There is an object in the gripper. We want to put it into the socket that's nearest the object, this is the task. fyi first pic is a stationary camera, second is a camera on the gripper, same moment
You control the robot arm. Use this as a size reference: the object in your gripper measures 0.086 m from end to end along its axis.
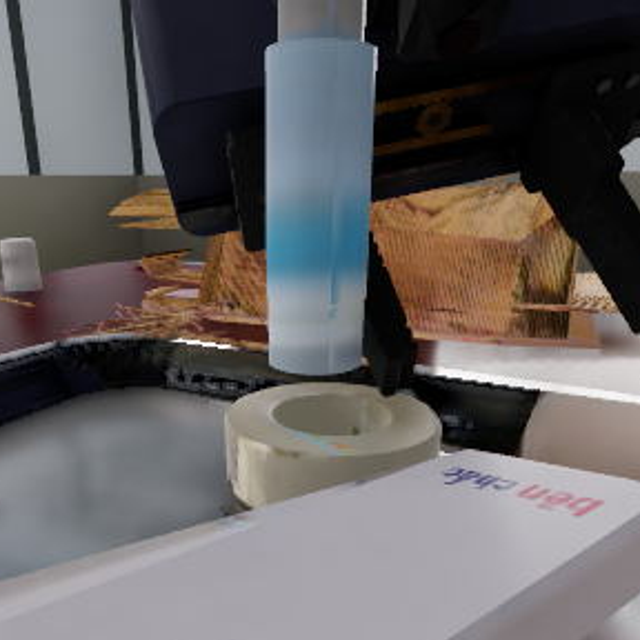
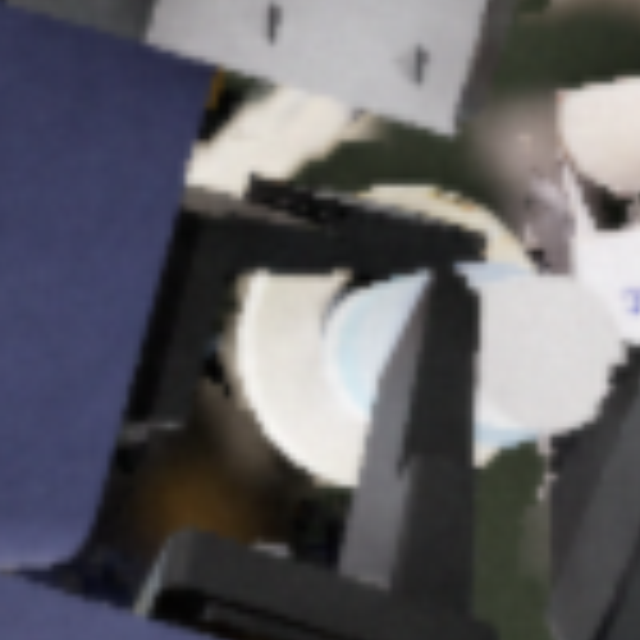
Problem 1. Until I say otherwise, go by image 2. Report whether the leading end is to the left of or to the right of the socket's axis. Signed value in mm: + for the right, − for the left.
-4

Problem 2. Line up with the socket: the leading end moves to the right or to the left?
Right

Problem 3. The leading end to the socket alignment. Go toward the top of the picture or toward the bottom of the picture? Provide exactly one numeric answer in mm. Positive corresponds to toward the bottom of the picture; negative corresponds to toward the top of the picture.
-2

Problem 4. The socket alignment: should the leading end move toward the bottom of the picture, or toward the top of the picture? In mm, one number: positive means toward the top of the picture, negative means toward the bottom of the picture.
+2

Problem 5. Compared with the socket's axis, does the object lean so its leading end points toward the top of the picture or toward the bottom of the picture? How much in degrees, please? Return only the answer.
0°

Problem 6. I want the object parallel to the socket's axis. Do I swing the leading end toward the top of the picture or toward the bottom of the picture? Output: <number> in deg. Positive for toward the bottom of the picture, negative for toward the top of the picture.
0
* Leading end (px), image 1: x=315, y=361
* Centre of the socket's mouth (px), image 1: x=331, y=413
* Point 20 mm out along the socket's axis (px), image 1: x=333, y=328
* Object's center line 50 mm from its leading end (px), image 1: x=319, y=122
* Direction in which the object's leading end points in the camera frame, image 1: [0.00, 0.94, 0.33]
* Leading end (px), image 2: x=390, y=355
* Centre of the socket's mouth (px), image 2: x=403, y=339
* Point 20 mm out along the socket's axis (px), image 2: x=431, y=339
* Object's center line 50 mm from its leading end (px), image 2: x=468, y=353
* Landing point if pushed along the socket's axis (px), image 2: x=375, y=354
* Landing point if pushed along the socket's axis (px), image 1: x=314, y=408

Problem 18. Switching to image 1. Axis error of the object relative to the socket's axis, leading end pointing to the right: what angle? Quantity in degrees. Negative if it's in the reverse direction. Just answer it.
0

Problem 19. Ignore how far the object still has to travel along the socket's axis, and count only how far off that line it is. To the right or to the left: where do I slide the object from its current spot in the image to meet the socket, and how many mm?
To the right, 4 mm
